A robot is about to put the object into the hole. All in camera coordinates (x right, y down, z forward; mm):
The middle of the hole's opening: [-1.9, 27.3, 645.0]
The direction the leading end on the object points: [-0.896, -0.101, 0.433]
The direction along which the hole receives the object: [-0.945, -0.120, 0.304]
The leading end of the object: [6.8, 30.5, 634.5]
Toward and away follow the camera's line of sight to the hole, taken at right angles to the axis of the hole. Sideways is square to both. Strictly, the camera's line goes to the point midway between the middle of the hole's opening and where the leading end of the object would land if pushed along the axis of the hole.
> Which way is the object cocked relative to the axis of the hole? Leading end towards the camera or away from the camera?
away
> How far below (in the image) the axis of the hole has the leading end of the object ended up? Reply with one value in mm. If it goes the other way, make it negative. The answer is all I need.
2
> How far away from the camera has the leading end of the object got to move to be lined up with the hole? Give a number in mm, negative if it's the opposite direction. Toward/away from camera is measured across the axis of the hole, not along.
7
